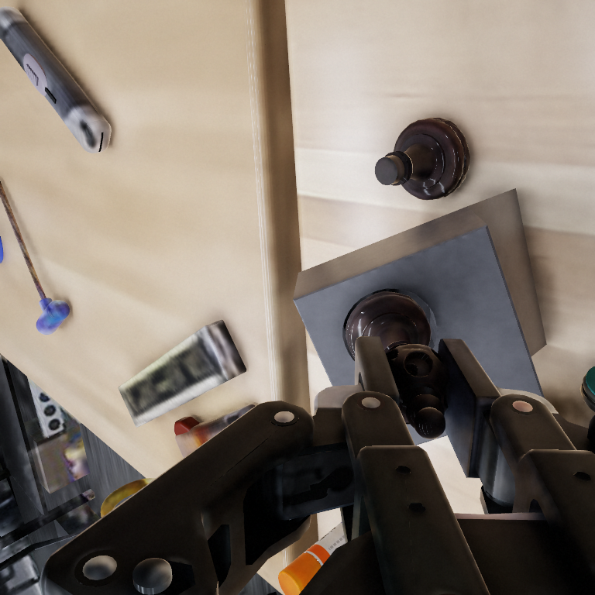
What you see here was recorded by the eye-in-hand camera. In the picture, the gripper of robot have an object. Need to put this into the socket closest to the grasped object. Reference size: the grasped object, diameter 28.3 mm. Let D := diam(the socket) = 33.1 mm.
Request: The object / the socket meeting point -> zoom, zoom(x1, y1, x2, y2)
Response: zoom(190, 210, 530, 550)
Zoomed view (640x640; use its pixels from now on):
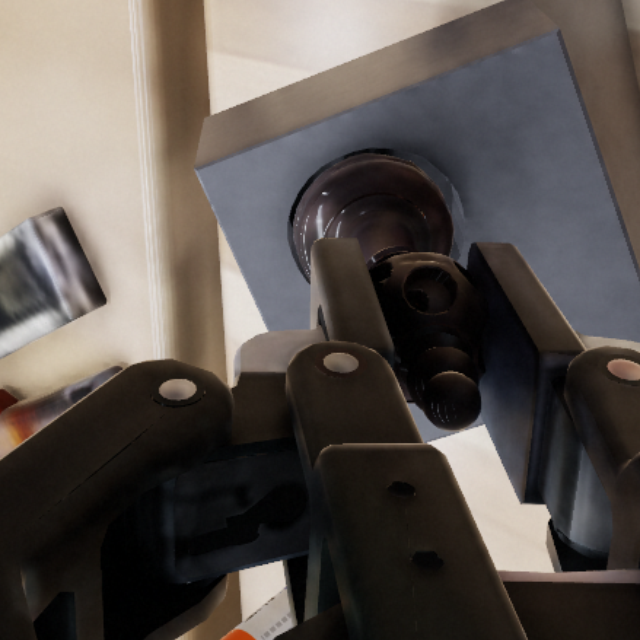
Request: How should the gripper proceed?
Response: Swing the object's back end 6° left and 2° farther from the camera, pivoting on its leading end. Move the object 3 mm farther from the camera. Then push it straight in.
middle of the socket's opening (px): x=376, y=231
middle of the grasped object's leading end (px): x=369, y=225
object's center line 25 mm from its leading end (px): x=396, y=276
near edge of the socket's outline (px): x=358, y=148
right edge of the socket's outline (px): x=465, y=213
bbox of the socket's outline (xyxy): [287, 147, 465, 310]
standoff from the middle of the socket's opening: 5 mm
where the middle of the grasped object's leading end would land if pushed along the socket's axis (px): x=367, y=216
